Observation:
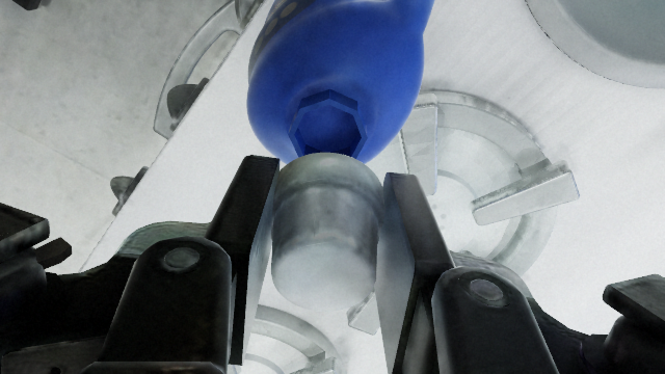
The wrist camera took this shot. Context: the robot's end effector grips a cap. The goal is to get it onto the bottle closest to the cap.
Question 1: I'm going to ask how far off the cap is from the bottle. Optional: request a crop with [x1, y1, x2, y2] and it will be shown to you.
[170, 64, 480, 374]
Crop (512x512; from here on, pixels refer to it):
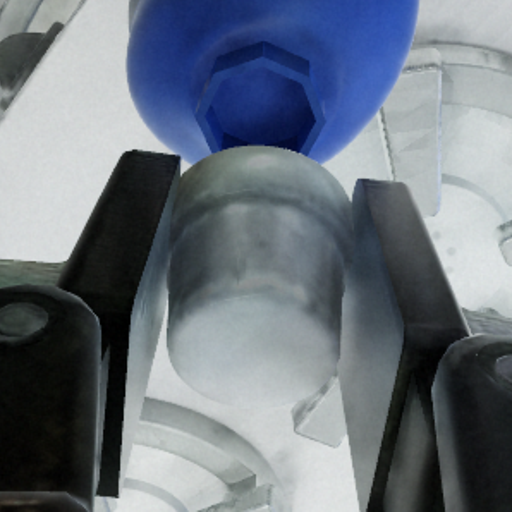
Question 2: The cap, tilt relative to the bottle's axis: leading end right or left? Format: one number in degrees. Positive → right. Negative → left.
-1
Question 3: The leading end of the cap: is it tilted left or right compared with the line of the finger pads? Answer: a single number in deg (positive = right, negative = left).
-1
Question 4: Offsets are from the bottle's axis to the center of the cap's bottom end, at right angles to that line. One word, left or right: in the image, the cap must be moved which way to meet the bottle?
left
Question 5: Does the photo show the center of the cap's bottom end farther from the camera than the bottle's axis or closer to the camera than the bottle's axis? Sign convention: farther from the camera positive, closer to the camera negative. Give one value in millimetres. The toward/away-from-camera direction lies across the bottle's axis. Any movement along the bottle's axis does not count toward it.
+3.7
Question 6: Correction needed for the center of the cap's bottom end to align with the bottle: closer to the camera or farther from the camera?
closer
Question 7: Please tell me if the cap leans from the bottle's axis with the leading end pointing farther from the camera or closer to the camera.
closer
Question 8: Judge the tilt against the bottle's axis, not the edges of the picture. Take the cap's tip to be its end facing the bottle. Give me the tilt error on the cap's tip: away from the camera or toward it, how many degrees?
Toward the camera, 5°
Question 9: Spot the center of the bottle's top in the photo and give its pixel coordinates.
(260, 119)
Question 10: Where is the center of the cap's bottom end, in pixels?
(258, 222)
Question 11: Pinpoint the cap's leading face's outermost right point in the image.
(353, 227)
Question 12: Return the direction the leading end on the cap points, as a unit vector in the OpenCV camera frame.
[0.01, -0.59, 0.81]
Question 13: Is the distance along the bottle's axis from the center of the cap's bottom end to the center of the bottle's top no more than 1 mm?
no
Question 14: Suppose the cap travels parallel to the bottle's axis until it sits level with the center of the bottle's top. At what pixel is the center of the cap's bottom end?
(263, 141)
